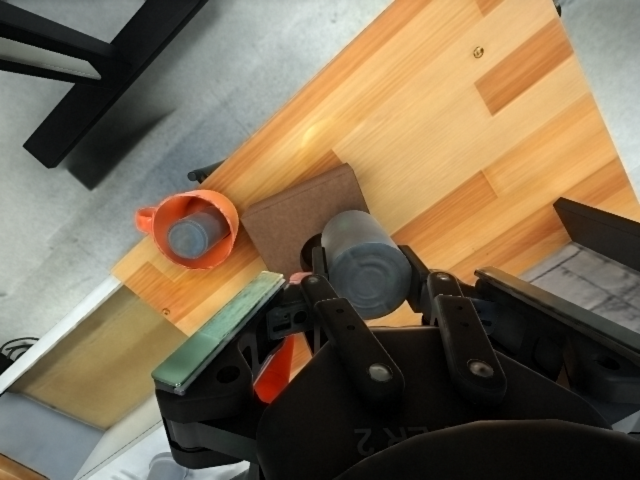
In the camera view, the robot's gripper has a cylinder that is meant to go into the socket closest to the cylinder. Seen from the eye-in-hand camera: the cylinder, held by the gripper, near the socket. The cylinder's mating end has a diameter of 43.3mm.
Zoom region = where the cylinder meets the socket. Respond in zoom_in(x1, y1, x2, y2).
zoom_in(220, 120, 410, 310)
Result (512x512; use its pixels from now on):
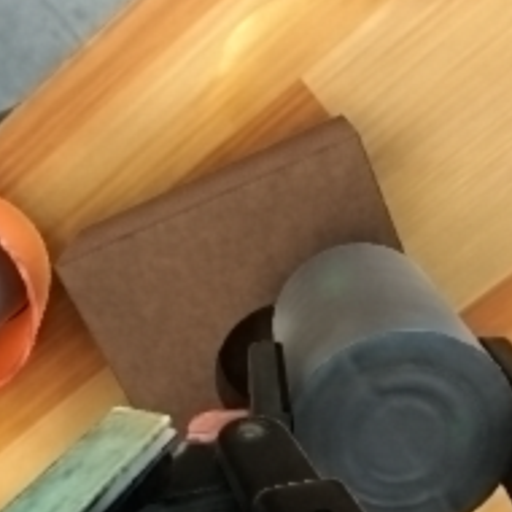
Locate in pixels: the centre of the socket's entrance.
(294, 375)
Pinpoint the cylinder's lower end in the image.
(356, 324)
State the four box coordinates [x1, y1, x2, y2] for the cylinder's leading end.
[272, 242, 439, 399]
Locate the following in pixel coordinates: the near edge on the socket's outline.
(277, 302)
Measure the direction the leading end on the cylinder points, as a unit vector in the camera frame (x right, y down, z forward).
[-0.04, -0.35, 0.94]
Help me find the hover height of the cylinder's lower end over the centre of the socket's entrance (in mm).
12.3 mm
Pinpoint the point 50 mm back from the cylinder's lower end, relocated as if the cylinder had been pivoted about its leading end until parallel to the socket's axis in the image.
(387, 416)
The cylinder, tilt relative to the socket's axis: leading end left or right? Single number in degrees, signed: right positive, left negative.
-1
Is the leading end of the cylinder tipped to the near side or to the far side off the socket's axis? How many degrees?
Far side, 1°
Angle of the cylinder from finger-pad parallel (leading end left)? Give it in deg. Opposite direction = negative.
0
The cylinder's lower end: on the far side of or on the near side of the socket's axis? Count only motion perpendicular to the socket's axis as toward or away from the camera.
Near side
